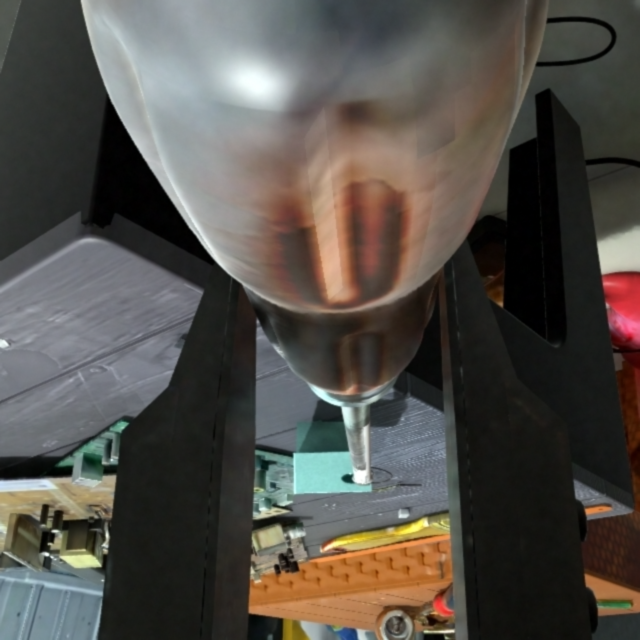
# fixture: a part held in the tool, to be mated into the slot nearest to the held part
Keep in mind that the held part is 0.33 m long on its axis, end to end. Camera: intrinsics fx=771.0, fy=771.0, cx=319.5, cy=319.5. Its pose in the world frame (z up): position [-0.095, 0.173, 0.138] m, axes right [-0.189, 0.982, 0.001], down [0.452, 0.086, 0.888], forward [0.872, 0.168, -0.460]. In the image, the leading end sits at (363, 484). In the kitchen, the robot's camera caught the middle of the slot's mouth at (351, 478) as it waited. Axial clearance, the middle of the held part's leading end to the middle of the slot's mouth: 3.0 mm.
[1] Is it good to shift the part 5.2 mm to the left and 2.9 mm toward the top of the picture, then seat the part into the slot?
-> No. Swing the part's back end 3.4° to the right and 5.9° toward the bottom of the picture, pivoting on its leading end. Then make that move, and push it straight in.

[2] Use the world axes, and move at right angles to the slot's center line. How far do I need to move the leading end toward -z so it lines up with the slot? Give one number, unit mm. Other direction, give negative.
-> +2.8

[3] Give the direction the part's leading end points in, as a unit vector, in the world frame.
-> [0.96, 0.25, -0.16]

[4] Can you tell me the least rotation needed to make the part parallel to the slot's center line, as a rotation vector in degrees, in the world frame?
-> [-2, 6, -3]

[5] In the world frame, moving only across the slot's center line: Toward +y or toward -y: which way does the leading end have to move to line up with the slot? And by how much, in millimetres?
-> 5.2 mm -y
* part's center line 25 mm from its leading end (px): (362, 478)
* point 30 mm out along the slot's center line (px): (354, 477)
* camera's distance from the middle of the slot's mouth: 36.4 cm
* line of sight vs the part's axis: 6.3°
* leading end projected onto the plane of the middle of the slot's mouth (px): (363, 484)
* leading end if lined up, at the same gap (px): (352, 478)
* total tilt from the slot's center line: 6.8°
